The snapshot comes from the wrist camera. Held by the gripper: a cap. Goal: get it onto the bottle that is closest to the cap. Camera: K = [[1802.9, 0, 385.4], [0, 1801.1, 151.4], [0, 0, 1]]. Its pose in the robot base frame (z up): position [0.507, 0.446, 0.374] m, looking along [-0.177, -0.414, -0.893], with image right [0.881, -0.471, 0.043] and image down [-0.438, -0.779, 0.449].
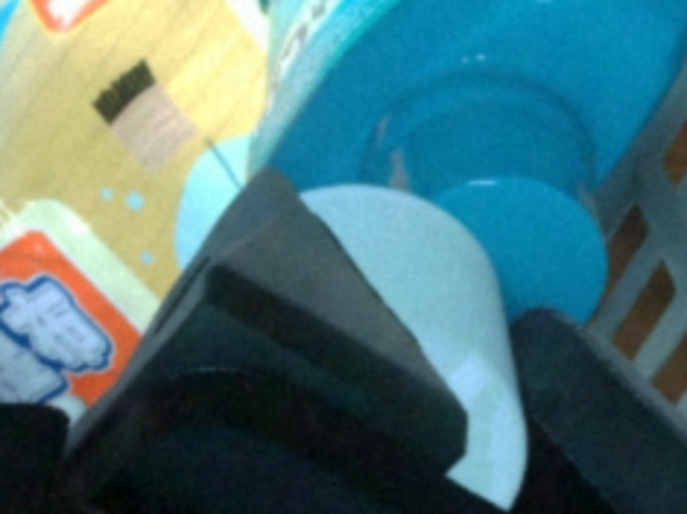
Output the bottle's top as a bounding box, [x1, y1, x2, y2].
[389, 180, 609, 370]
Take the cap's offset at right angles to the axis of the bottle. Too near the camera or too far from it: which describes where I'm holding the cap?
Too near the camera.
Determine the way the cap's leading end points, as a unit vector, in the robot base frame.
[0.03, 0.06, -1.00]
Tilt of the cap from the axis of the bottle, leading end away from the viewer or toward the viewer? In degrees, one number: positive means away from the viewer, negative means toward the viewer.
-4
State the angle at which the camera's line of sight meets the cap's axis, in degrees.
36 degrees
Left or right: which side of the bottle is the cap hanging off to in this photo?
left
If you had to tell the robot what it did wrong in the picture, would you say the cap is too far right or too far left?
I'd say it's too far left.
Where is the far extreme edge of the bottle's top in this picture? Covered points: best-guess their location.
[508, 370]
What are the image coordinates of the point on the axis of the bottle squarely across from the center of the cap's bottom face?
[508, 327]
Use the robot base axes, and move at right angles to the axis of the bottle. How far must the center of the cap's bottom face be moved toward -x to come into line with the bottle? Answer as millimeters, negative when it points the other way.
-14
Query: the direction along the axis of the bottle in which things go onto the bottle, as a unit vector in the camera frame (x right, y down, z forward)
[-0.04, -0.45, 0.89]
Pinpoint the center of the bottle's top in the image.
[498, 278]
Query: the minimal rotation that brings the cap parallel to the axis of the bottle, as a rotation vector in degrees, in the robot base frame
[-4, 2, 0]
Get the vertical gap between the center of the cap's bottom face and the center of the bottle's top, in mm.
11 mm
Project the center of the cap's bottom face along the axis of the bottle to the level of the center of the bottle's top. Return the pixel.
[348, 260]
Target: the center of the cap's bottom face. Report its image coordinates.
[351, 308]
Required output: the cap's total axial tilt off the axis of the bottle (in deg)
4 degrees
